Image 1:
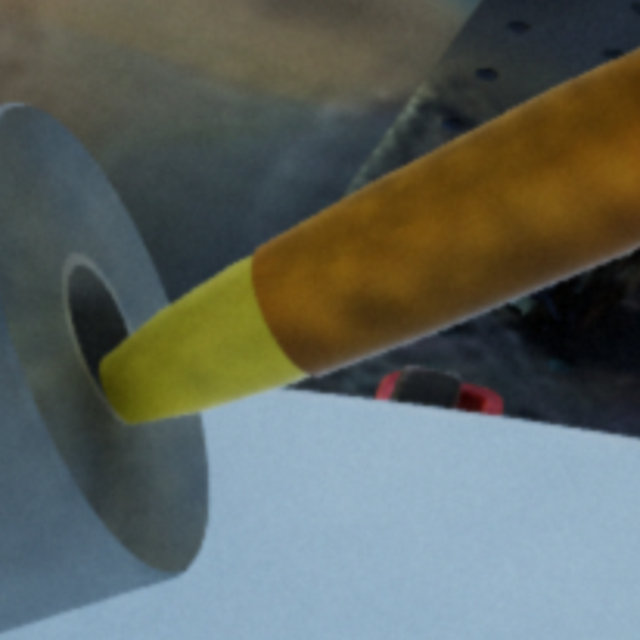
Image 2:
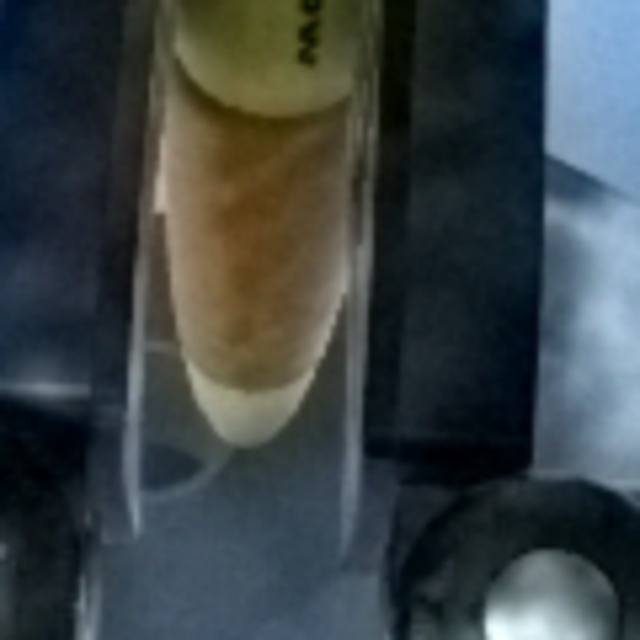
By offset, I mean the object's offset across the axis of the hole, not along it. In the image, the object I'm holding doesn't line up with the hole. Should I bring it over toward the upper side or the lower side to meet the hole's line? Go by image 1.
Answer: upper
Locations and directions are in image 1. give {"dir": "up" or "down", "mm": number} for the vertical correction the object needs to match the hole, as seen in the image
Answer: {"dir": "up", "mm": 4}
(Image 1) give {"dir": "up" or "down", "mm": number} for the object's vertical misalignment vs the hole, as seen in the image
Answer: {"dir": "down", "mm": 4}
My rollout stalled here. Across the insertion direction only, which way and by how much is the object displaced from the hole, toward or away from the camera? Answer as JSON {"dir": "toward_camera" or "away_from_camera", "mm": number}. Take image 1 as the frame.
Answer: {"dir": "toward_camera", "mm": 6}
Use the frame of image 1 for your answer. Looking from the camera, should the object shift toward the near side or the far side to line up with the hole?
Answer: Far side
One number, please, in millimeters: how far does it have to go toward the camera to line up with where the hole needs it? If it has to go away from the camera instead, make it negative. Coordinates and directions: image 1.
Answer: -6 mm
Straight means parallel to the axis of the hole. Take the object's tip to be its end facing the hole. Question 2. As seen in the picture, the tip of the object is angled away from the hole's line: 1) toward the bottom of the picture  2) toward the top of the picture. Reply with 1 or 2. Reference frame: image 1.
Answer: 1
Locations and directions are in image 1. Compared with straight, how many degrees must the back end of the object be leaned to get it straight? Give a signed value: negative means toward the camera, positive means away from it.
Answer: +5°
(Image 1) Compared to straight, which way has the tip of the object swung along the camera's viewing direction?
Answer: Away from the camera
